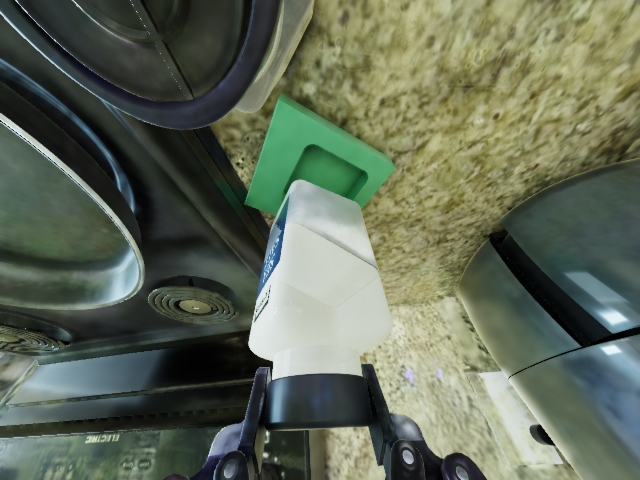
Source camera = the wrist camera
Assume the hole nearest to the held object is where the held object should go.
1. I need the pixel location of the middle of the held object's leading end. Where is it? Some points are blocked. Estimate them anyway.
[314, 216]

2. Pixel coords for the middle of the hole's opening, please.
[323, 188]

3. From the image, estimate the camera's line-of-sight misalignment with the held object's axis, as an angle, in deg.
40°

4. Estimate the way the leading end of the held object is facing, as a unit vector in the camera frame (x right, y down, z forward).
[-0.04, -0.73, 0.69]

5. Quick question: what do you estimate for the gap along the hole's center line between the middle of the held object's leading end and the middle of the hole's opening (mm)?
30 mm

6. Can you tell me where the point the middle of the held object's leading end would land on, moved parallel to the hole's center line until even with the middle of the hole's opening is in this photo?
[313, 200]

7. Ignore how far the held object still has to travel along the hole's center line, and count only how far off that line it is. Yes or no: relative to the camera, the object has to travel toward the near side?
Yes

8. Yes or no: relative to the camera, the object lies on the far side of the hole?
Yes

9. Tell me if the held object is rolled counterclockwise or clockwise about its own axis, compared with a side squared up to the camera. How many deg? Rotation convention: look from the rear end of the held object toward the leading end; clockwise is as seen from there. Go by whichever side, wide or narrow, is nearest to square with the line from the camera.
Clockwise, 27°

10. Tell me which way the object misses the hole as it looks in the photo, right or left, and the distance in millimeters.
Left, 12 millimeters

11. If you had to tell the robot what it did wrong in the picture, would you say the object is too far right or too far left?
I'd say it's too far left.

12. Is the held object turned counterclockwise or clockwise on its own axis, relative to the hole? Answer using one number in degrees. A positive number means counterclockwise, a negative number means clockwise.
1

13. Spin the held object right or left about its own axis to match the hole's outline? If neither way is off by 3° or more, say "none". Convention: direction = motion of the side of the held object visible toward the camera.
none

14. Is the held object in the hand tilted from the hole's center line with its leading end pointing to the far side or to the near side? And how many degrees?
Near side, 1°

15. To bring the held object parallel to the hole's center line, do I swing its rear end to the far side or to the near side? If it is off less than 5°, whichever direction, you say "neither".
neither
